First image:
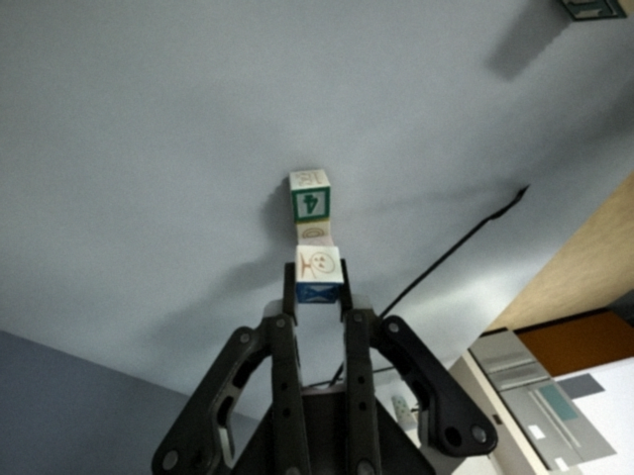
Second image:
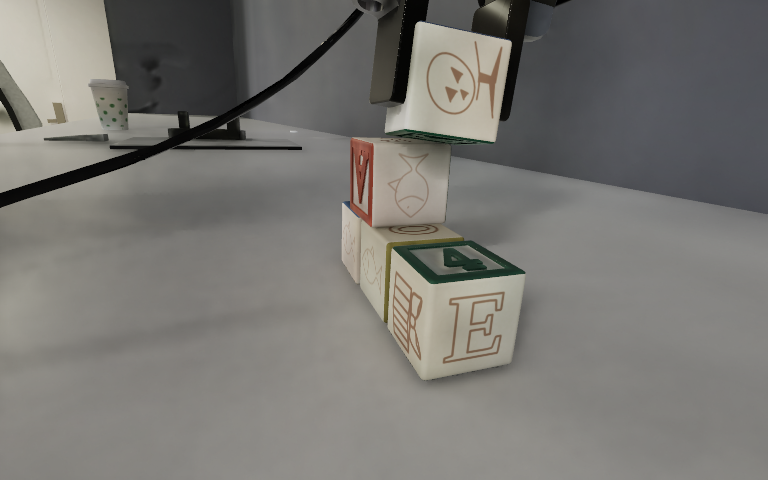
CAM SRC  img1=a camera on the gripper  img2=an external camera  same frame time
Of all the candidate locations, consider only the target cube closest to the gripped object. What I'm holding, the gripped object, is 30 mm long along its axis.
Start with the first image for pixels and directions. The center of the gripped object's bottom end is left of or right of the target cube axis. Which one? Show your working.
Leading end at (315, 257), target cube at (313, 229)
Gap along the axis ≈ 32.6 mm
Pushed straight on, it lands at (308, 230)
Its miss has a component of 4.6 px left
Scale that way ≈ 1.14 px/mm
Offset = 4.6 / 1.14 = 4.0 mm
So: left
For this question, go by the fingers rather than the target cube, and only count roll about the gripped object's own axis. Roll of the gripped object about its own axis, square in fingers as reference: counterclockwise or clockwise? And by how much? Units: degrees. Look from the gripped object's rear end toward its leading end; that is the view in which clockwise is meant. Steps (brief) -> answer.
Across its leading end, its midline runs from (295, 257) to (334, 258)
Square in the fingers, that would run from (295, 259) to (334, 256)
So it's rolled about 9° clockwise
So: clockwise, 9°
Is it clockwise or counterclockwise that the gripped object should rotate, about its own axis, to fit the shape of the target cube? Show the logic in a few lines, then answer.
Across its leading end, its midline runs from (295, 257) to (334, 258)
Matched to the target cube, that would run from (295, 258) to (334, 256)
So it's rolled about 8° clockwise
So: counterclockwise
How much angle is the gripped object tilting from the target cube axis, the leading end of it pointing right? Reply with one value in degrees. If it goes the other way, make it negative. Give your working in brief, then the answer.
Leading end at (315, 257)
30 mm back along its center line: (317, 293)
If it were straight, that would be at (322, 291)
The difference has a component of 5.9 px left
At about 1.51 px/mm, that's 5.9 / 1.51 = 3.9 mm
Its rear end leans asin(3.9 / 30) = 7° that way, so its leading end points right
So: 7
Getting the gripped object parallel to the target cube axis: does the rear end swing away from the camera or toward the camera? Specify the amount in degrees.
toward, 4°
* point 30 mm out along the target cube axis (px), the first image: (319, 254)
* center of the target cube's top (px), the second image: (418, 233)
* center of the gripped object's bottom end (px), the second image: (435, 139)
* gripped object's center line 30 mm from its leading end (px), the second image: (449, 43)
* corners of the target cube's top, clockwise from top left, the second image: (371, 229), (445, 224), (466, 236), (386, 242)
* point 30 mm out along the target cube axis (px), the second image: (424, 147)
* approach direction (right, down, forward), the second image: [-0.04, 0.95, 0.31]
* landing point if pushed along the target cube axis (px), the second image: (428, 232)
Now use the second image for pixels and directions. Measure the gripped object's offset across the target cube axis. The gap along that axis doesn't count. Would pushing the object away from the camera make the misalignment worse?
Yes
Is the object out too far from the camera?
Yes
